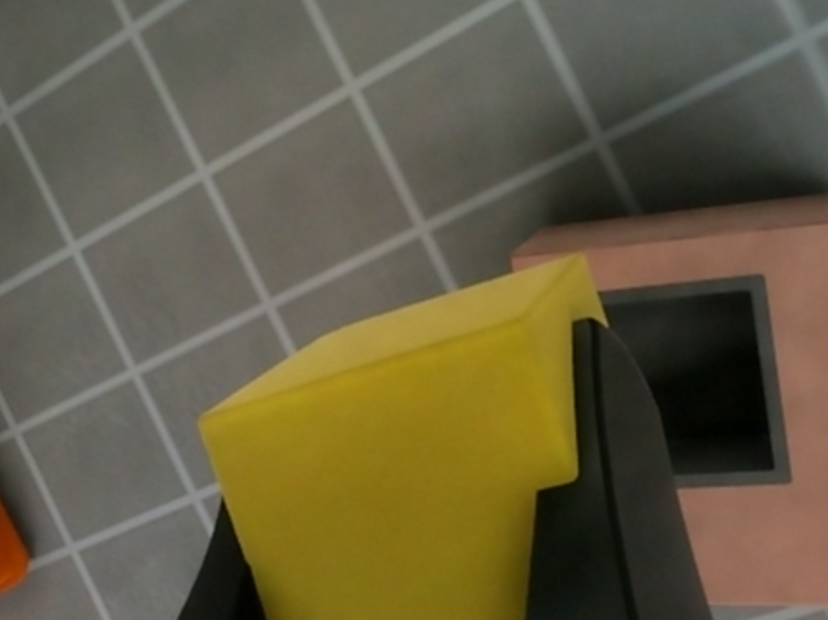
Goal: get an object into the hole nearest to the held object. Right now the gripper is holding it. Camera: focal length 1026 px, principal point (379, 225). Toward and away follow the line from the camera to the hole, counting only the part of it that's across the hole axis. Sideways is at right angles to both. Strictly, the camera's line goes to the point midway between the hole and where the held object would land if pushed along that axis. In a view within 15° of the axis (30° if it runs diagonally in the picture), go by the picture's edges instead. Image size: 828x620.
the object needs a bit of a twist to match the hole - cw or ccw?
cw
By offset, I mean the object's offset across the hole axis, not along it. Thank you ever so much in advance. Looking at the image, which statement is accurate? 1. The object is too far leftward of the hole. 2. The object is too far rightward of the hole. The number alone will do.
1
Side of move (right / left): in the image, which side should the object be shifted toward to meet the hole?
Right
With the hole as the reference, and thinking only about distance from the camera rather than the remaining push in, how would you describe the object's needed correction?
Further from the camera
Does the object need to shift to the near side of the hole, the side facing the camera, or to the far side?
far
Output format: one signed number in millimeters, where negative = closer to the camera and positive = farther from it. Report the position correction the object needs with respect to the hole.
12.3
